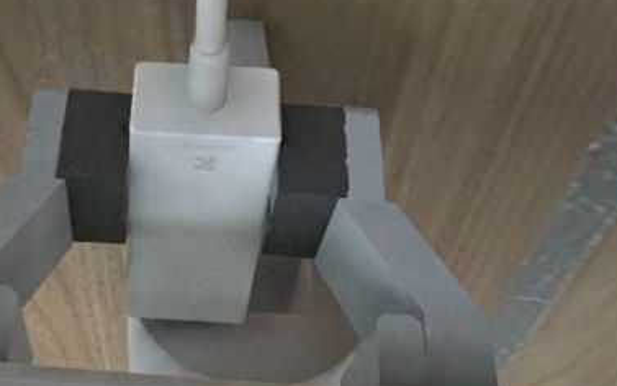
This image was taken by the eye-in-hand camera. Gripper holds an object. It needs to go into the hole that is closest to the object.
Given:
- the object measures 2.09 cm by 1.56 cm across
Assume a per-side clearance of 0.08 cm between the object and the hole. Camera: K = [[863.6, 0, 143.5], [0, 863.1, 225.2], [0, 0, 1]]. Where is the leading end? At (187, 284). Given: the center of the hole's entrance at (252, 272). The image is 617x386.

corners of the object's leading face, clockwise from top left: (132, 246), (243, 252), (244, 325), (126, 318)
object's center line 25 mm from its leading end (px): (194, 202)
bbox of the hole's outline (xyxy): [192, 232, 315, 314]
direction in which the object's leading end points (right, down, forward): [-0.01, 0.58, 0.81]
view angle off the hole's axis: 32 degrees
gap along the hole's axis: 2.8 mm
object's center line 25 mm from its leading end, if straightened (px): (193, 205)
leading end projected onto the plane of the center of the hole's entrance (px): (186, 292)
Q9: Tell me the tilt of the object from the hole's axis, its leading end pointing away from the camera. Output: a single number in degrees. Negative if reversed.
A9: -2
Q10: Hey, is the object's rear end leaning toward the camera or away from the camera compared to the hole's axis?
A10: away
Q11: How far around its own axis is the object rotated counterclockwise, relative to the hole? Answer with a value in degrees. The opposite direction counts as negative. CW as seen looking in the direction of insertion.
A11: -1
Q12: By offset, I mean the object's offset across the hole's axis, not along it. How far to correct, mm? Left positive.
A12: -11.6 mm
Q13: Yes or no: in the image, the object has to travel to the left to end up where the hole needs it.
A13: No
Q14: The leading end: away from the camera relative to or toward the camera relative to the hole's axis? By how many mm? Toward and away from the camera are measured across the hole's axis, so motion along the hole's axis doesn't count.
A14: 6.4 mm toward
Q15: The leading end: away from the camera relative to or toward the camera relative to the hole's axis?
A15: toward
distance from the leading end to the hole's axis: 13.3 mm
